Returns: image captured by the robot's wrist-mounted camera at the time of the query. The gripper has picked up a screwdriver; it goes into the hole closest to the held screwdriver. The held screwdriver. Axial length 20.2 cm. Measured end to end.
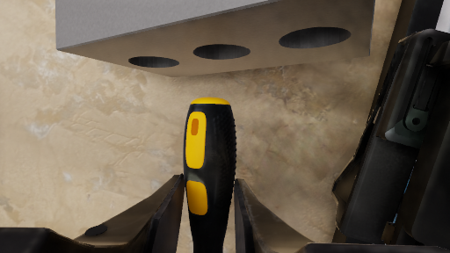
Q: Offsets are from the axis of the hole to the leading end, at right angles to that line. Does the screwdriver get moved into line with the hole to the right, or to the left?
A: right

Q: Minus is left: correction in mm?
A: 6.2 mm
